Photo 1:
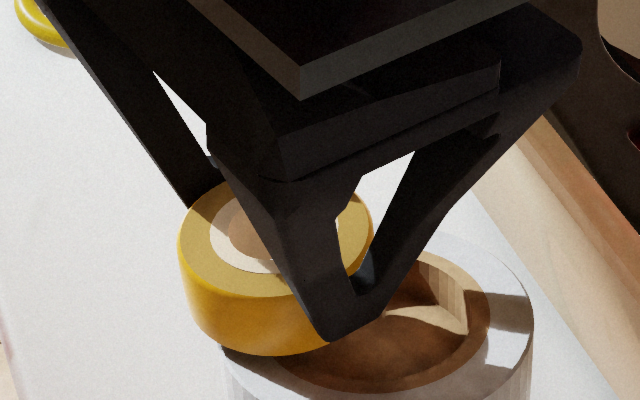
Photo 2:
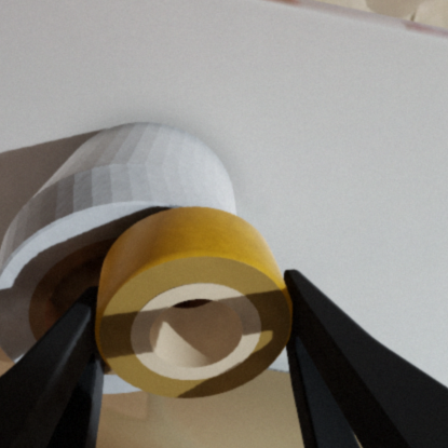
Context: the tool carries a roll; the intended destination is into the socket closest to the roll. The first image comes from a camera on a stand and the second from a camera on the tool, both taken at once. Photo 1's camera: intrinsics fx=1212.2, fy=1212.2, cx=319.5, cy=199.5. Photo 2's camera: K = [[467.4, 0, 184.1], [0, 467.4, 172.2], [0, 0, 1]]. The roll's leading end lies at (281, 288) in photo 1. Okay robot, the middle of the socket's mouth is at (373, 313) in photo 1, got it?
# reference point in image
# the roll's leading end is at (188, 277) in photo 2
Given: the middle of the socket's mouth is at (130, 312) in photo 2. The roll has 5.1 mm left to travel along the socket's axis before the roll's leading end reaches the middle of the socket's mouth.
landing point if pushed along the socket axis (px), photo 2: (184, 264)
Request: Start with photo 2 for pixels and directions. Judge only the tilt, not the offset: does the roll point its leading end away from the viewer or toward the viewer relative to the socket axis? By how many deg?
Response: 5° away
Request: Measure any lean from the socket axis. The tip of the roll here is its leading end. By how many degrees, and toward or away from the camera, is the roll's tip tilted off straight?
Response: 5 degrees, away from the camera.
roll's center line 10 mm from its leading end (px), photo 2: (192, 306)
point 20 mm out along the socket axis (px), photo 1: (370, 241)
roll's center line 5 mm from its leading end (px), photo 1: (279, 272)
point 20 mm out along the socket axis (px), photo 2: (137, 377)
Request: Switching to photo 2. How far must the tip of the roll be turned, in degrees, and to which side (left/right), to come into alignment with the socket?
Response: 5 degrees, left
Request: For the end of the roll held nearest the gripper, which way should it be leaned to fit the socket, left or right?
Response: right
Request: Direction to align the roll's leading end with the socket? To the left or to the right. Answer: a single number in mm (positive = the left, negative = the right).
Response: +16.3
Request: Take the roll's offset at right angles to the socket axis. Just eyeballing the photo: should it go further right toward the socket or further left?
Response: It should go further left.
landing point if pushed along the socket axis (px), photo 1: (283, 305)
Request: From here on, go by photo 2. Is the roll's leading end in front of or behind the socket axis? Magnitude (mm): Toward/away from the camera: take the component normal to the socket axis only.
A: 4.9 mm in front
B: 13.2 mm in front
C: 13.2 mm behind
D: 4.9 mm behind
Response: B
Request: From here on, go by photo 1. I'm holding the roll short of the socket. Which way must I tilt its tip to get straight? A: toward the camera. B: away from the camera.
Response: A
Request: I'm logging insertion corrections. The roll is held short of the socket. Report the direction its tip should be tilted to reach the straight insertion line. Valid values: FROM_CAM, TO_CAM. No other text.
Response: TO_CAM
